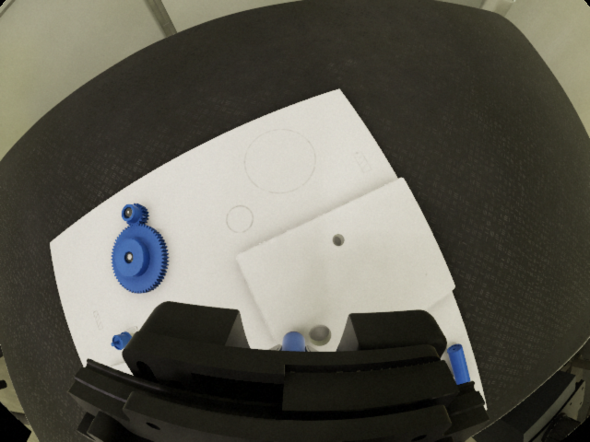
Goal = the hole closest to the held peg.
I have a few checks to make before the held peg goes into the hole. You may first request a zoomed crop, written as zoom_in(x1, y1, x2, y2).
zoom_in(230, 260, 360, 390)
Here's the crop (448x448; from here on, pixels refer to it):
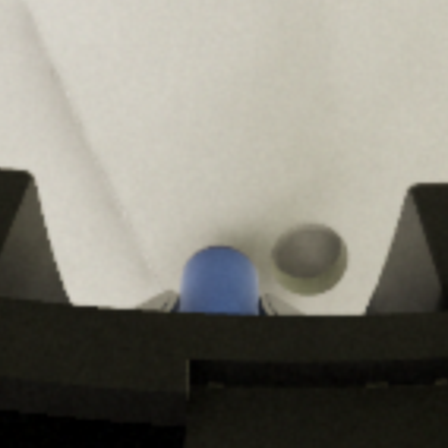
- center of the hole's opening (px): (309, 259)
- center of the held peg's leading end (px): (219, 279)
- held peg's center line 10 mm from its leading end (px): (218, 298)
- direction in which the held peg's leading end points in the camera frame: [0.01, 0.07, 1.00]
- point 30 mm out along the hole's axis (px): (322, 300)

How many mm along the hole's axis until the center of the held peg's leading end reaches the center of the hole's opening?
Hard to tell at this size: roughly 2 to 22 mm. A closer look would help.
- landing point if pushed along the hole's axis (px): (220, 270)
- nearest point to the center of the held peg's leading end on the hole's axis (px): (312, 267)

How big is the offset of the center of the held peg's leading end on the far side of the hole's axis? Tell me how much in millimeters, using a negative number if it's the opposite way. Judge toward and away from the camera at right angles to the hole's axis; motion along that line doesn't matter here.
0

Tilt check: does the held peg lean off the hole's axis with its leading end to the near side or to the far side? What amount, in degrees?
near side, 7°

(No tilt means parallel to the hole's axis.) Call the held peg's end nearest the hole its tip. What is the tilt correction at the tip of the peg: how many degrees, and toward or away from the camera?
7° away from the camera
